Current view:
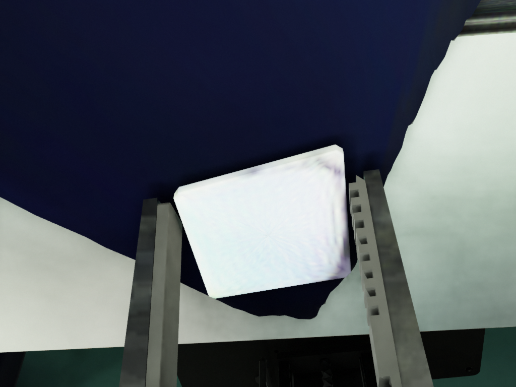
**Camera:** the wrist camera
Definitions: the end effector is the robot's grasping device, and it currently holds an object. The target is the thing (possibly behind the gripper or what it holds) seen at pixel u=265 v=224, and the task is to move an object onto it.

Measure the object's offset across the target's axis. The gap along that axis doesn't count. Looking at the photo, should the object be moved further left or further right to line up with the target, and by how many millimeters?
Further left, 1 mm

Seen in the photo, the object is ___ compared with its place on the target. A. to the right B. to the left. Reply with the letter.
A

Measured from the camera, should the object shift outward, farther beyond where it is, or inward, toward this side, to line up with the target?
Outward

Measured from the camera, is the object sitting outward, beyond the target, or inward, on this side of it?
Inward

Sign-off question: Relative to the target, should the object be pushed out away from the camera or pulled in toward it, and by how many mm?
Out away from the camera, 2 mm
